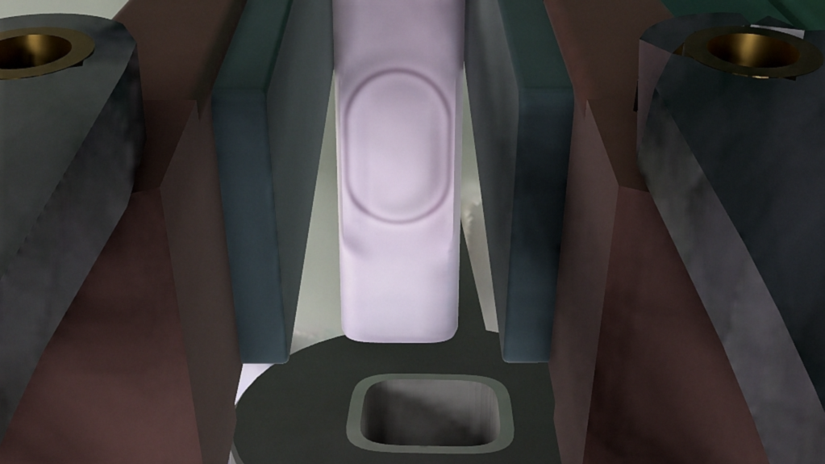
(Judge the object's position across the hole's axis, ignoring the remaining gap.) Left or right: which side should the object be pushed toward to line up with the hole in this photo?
right
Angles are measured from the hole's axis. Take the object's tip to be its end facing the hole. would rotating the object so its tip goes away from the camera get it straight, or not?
no
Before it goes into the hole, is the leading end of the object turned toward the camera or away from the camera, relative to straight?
away
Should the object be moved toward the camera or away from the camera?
toward the camera
